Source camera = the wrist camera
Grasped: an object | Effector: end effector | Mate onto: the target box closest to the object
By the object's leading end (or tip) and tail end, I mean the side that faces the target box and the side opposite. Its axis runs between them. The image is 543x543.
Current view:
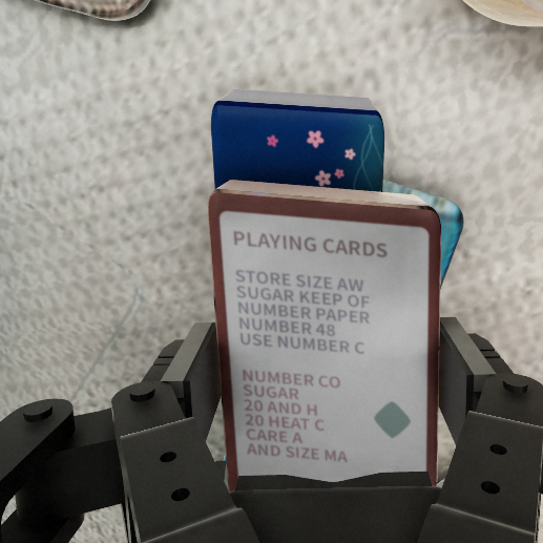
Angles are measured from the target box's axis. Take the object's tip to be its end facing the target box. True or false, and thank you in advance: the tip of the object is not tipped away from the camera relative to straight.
False

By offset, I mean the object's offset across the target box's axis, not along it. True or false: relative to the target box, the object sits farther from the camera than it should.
False

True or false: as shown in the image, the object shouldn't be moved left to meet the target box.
False

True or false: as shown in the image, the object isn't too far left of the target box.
True
